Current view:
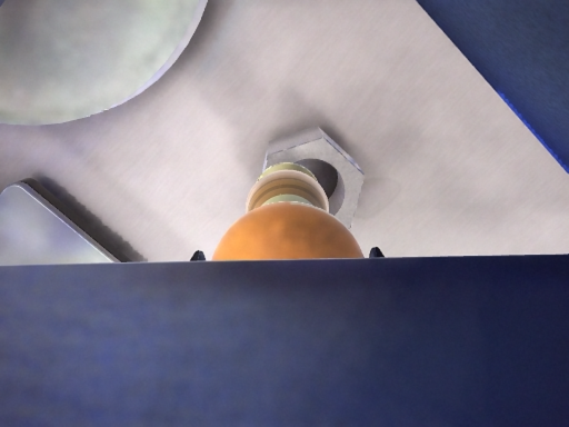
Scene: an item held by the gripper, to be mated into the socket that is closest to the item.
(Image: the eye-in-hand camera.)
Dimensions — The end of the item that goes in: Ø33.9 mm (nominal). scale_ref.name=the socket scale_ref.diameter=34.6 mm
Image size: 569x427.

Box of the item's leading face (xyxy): [253, 162, 320, 225]
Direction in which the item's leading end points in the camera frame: [0.00, -0.33, 0.94]
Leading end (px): (286, 194)
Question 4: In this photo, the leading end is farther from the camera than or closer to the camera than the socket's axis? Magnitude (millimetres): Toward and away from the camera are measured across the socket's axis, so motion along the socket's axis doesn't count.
Closer, 7.5 mm
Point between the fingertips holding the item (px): (287, 261)
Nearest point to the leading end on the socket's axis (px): (313, 206)
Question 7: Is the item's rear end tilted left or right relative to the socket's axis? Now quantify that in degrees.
Left, 1°
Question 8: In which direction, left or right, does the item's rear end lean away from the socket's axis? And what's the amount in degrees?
Left, 1°
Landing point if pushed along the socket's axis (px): (285, 182)
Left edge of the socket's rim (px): (275, 198)
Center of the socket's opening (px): (310, 192)
